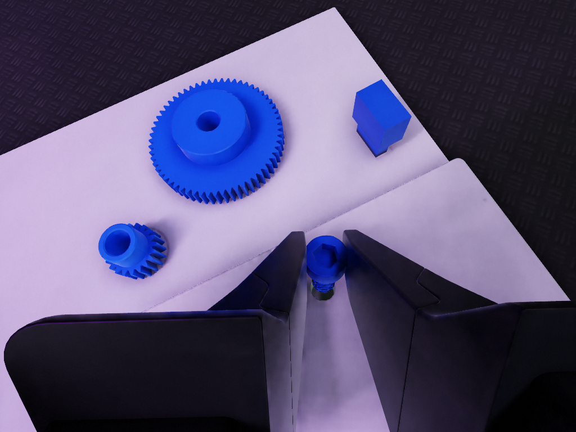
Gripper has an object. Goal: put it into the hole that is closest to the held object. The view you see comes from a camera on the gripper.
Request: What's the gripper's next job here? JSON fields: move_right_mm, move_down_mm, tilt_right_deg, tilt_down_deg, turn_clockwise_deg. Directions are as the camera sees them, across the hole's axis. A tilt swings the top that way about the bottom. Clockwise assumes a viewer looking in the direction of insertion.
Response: {"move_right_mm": -0.3, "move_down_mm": 1.9, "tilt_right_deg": -1, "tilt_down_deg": 6, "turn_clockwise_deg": 0}
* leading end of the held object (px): (323, 281)
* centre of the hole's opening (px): (322, 288)
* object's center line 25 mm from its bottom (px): (324, 259)
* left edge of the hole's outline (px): (310, 288)
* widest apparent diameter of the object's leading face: 23 px
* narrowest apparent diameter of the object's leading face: 22 px
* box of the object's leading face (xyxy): [312, 270, 334, 292]
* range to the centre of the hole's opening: 13.4 cm
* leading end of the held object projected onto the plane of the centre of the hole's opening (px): (323, 282)
